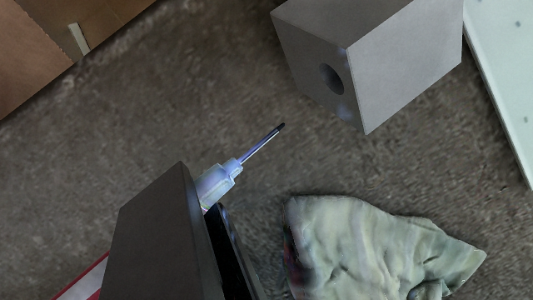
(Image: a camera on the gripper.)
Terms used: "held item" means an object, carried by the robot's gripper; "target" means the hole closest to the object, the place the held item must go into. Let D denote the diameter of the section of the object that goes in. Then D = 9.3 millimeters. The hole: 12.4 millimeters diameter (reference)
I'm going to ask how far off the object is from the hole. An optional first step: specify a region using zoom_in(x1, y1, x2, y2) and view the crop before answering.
zoom_in(170, 0, 420, 250)
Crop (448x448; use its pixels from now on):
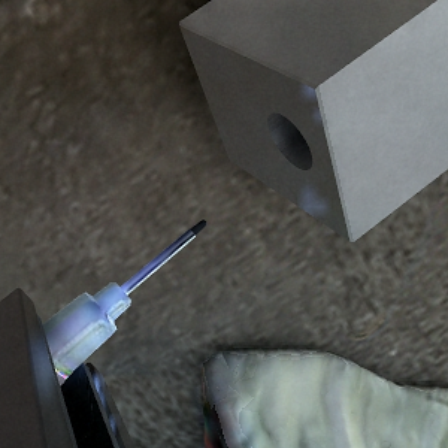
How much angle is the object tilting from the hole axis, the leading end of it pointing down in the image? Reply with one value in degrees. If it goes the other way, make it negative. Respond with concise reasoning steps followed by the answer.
Leading end at [206, 221]
30 mm back along its center line: [74, 333]
If it were straight, that would be at [66, 323]
The difference has a component of 12.5 px down in the image
At about 5.87 px/mm, that's 12.5 / 5.87 = 2.1 mm
Its rear end leans asin(2.1 / 30) = 4° that way, so its leading end points up in the image
So: -4
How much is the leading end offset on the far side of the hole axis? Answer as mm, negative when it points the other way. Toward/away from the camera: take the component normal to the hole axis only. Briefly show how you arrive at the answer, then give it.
Leading end at [206, 221], hole at [289, 142]
Gap along the axis ≈ 21.9 mm
Pushed straight in, it lands at [301, 150]
Its miss has a component of 4.6 px toward the camera
Scale that way ≈ 2.23 px/mm
Offset = 4.6 / 2.23 = 2.1 mm
So: -2.1
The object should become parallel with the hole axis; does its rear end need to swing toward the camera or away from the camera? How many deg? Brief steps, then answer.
If it were straight, the object would be seen about 77° from end-on
It's seen about 80° from end-on
Its rear end leans 80 - 77 = 3° away from the camera, so its leading end points toward the camera
So: toward, 3°
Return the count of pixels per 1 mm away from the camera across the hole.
2.2
